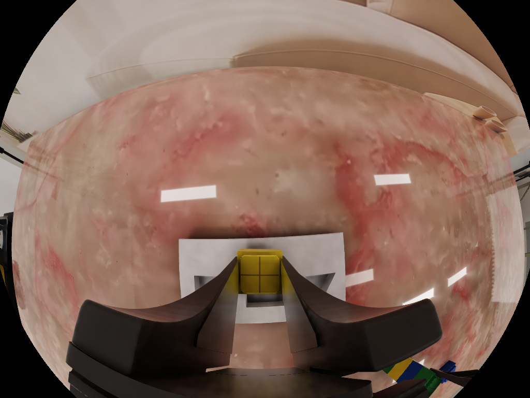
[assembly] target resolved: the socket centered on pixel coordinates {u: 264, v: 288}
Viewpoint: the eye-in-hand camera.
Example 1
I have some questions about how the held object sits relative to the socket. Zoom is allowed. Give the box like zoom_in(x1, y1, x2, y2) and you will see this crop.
zoom_in(200, 190, 350, 340)
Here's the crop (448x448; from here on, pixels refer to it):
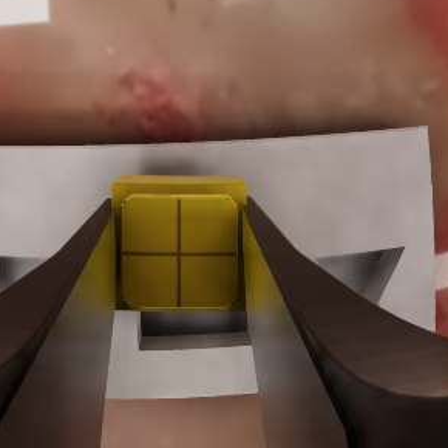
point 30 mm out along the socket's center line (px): (198, 323)

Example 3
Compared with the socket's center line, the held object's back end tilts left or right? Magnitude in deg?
1.0° left
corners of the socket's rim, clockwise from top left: (132, 241), (249, 235), (254, 345), (138, 351)

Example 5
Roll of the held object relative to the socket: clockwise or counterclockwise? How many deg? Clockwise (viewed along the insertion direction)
2.6° clockwise
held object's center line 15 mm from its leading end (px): (179, 245)

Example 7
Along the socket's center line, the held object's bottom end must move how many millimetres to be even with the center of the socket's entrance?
Unclear from nearly end-on: probably 5 to 22 mm. A look from the side would help.

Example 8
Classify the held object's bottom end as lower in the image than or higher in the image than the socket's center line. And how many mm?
19.2 mm higher

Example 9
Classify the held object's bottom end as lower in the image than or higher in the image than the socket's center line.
higher
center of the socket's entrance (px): (193, 295)
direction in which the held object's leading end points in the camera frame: [-0.02, 0.17, 0.99]

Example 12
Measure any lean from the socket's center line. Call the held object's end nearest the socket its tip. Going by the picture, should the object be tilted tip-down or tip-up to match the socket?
tip-down

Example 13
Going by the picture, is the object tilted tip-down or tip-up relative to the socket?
tip-up
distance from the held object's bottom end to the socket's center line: 19.7 mm
